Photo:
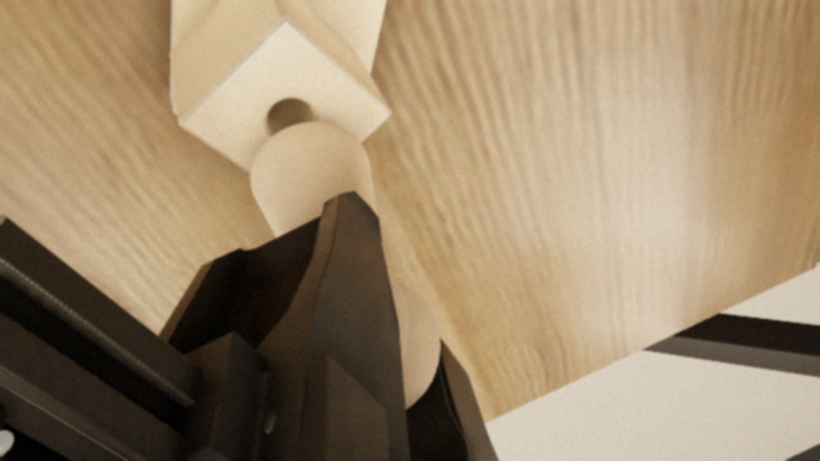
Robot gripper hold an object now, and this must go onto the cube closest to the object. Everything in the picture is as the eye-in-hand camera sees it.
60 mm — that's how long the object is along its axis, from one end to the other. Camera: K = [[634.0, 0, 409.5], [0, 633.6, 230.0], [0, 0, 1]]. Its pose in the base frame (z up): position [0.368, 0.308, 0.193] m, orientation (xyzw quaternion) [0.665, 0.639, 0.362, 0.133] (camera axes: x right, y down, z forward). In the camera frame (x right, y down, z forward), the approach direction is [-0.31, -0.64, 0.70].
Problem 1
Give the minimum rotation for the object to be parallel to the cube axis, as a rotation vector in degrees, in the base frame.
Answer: [-2, 7, 0]
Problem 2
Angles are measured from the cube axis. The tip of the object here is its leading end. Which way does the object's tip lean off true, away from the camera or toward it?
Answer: Away
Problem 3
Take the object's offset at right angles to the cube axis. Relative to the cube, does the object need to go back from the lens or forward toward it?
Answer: Forward toward the lens, 11.7 mm.
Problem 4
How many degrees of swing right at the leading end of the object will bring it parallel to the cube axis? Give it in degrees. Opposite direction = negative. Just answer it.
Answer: 0
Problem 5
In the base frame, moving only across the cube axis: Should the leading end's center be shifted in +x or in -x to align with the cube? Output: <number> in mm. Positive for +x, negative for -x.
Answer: -11.3
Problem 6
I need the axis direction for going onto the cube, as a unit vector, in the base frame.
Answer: [0.00, 0.00, -1.00]
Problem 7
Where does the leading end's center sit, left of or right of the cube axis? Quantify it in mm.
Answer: Right, 0.2 mm
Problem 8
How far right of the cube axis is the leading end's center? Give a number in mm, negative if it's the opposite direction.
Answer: 0.2
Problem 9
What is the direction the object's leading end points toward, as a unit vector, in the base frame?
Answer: [0.11, 0.04, -0.99]
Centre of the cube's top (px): (291, 120)
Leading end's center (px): (311, 175)
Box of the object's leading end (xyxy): [250, 121, 369, 225]
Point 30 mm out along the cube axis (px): (324, 216)
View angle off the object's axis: 31°
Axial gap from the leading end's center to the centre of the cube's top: 3.5 mm
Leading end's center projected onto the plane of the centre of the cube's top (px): (307, 165)
